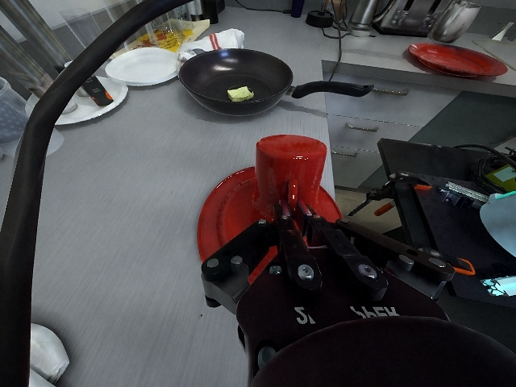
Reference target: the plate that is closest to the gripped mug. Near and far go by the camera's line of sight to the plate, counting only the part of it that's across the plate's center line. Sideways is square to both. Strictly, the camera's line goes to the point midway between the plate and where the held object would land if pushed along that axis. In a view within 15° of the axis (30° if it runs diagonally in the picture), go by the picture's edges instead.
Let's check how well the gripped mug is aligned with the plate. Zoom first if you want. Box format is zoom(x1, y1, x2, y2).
zoom(160, 80, 380, 300)
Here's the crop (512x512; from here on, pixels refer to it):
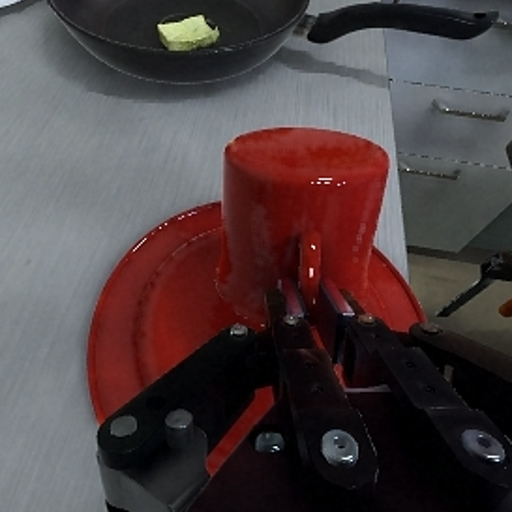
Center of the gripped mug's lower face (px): (289, 279)
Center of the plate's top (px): (266, 322)
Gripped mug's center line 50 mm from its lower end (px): (298, 205)

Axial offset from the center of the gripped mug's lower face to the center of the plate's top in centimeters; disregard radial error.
Can't tell exactly from this far: probably 2.90 to 5.60 cm. A closer look would settle it.
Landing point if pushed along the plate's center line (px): (277, 308)
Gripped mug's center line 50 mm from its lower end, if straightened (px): (308, 232)

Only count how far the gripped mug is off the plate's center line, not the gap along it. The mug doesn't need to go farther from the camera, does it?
No, it doesn't.

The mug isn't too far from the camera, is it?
Yes, it is.

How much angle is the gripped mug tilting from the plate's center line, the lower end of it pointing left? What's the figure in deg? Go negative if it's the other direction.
-12

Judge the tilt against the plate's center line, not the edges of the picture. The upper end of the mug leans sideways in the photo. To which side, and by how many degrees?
Left, 12°

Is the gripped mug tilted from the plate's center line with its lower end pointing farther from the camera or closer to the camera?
Closer

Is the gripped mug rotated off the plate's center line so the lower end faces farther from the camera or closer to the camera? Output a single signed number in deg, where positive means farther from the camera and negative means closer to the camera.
-23
